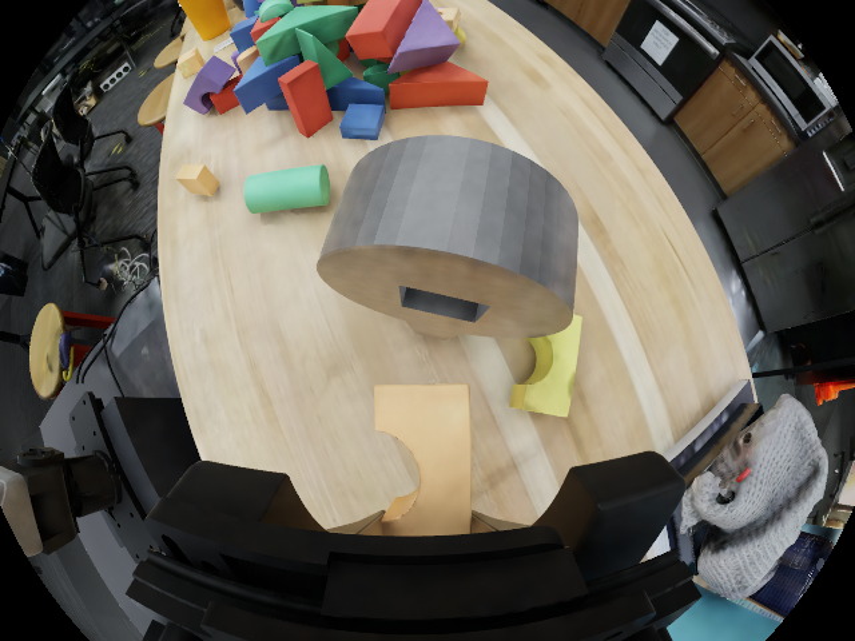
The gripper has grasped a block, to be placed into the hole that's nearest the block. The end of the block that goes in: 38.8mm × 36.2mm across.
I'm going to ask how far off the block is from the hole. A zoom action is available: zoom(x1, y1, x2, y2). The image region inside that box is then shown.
zoom(250, 230, 640, 620)
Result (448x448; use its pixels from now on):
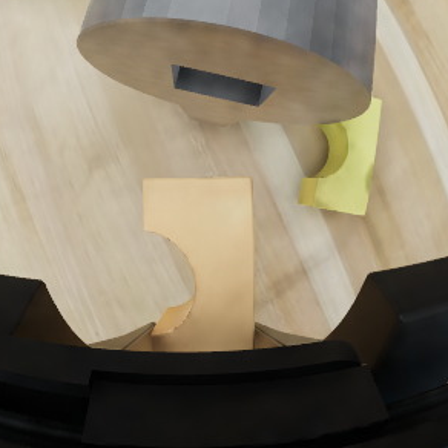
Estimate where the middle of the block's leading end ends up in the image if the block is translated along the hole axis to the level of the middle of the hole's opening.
(220, 87)
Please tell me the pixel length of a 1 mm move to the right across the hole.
2.5
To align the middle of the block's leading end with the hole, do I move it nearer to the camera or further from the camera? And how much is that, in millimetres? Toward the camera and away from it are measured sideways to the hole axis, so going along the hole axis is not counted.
Unclear from this view: somewhere between 2.0 mm nearer and 9.0 mm further. A closer look or another angle would help.
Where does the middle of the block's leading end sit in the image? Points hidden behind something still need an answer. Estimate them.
(201, 178)
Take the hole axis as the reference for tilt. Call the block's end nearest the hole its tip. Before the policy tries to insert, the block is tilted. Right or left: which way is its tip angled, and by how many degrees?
Left, 13 degrees
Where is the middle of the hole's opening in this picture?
(220, 88)
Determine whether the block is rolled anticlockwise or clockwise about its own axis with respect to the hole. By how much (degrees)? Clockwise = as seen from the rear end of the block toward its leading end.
Anticlockwise, 7°
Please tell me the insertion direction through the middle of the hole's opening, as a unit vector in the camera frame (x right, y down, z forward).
[0.22, -0.96, 0.20]
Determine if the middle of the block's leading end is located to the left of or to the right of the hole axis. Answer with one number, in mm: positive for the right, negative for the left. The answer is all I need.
0.3
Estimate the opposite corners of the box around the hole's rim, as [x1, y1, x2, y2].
[170, 63, 277, 107]
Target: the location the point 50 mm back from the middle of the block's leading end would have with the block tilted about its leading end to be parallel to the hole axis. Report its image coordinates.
(173, 298)
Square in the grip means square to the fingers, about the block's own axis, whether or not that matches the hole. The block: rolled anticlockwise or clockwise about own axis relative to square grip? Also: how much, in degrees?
Anticlockwise, 6°
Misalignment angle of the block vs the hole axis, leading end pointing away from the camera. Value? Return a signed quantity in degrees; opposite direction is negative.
0
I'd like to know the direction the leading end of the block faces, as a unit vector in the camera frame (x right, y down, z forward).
[-0.02, -0.98, 0.21]
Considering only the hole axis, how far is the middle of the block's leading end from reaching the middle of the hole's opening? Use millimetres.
37.0 mm
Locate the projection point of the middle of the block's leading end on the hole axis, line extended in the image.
(200, 177)
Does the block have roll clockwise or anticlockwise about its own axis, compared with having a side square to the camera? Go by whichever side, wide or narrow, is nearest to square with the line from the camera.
Anticlockwise
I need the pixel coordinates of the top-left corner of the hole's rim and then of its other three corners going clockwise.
(170, 63), (277, 87), (258, 107), (174, 88)
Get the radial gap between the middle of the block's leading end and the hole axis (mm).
0.5 mm
